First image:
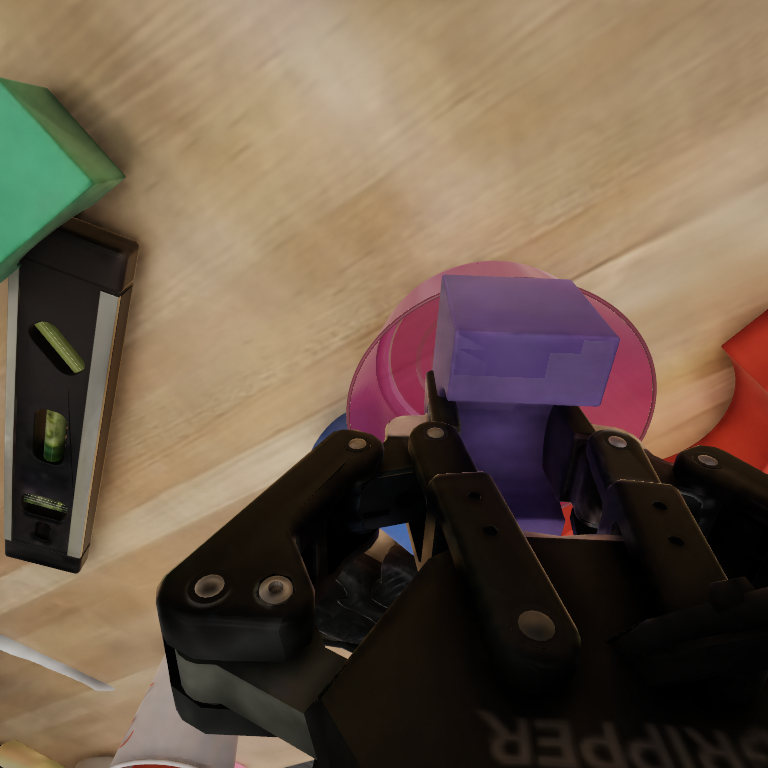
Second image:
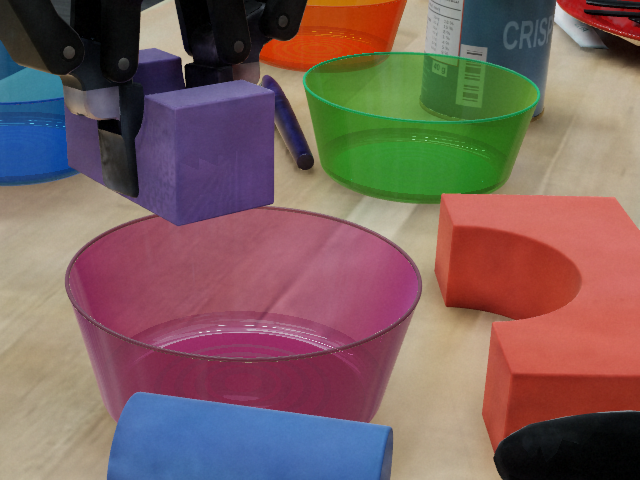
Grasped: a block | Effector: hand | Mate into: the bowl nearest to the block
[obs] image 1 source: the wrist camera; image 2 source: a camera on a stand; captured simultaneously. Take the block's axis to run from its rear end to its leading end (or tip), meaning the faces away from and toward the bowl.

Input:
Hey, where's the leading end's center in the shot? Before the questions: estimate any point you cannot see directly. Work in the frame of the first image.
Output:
(488, 387)
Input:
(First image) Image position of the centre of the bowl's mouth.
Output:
(497, 420)
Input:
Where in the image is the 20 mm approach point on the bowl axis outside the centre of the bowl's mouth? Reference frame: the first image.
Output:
(506, 454)
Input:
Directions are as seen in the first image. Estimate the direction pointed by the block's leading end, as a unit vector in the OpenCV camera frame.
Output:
[0.01, -0.52, 0.86]
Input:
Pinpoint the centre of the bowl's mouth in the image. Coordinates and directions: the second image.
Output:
(245, 272)
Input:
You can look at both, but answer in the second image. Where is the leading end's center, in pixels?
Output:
(166, 184)
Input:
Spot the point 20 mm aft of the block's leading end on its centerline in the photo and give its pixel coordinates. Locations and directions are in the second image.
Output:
(165, 128)
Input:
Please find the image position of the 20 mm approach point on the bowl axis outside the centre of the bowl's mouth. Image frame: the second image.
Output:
(246, 217)
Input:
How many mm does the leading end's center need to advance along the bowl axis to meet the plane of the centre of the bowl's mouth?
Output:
23.5 mm
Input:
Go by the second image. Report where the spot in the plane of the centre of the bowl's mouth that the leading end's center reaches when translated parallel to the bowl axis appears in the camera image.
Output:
(167, 247)
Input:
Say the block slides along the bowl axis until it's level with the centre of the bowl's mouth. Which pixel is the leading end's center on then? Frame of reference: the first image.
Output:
(478, 351)
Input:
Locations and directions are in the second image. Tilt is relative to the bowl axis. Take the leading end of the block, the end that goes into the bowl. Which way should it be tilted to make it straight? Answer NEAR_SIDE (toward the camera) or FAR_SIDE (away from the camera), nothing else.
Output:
FAR_SIDE
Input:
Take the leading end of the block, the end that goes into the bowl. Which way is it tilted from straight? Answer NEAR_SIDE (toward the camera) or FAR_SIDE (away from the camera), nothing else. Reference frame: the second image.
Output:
NEAR_SIDE
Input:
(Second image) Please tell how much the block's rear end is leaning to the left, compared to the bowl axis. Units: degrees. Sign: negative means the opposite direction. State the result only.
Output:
+1
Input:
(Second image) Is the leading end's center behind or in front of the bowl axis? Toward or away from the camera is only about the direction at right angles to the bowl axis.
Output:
behind
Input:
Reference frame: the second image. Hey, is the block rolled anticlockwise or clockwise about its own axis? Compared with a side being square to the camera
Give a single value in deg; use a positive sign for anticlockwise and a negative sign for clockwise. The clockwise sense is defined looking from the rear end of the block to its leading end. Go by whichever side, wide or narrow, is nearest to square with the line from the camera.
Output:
+30
